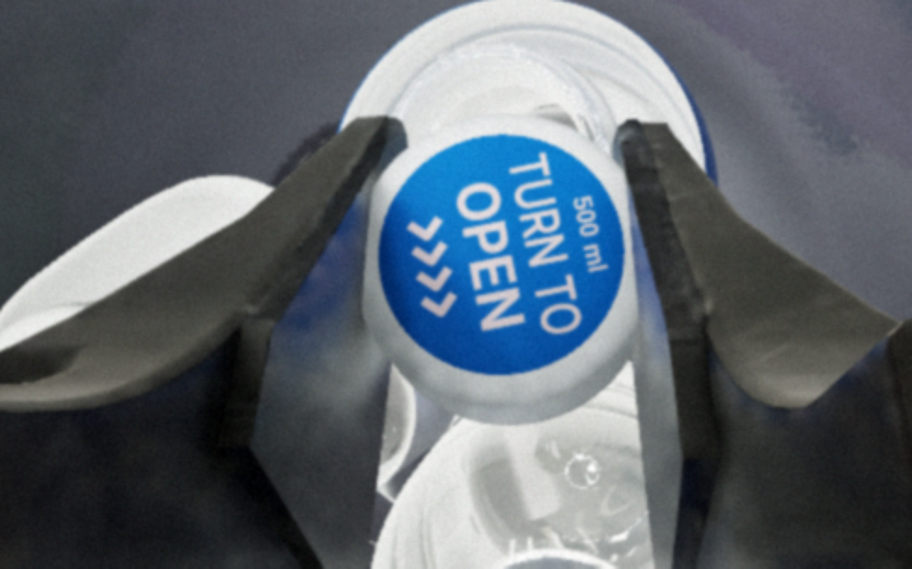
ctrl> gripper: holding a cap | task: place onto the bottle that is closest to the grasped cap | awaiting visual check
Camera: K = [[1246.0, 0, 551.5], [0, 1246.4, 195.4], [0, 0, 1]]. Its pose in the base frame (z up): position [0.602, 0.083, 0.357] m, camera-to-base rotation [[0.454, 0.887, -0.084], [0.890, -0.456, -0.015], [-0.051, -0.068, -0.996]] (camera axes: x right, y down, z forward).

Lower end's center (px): [510, 284]
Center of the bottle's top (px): [490, 148]
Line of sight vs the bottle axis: 8 degrees

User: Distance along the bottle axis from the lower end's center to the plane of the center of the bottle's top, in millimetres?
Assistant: Hard to tell when looking along the axis: probably 0 to 13 mm. A side view would settle it.
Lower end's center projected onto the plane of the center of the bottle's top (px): [515, 284]

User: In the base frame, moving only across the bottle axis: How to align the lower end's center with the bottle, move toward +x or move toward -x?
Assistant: -x

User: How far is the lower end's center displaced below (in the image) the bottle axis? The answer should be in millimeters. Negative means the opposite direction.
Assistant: 16.1

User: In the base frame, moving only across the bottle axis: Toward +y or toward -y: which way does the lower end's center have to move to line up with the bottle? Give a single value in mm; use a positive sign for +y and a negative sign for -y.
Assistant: 4.6

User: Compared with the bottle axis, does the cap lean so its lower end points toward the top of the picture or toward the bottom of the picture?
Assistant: Down

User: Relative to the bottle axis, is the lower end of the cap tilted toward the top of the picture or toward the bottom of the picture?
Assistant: Down

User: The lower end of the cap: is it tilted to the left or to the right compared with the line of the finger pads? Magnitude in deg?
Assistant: 0 degrees

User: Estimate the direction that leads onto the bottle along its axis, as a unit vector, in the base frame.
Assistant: [0.00, 0.00, -1.00]
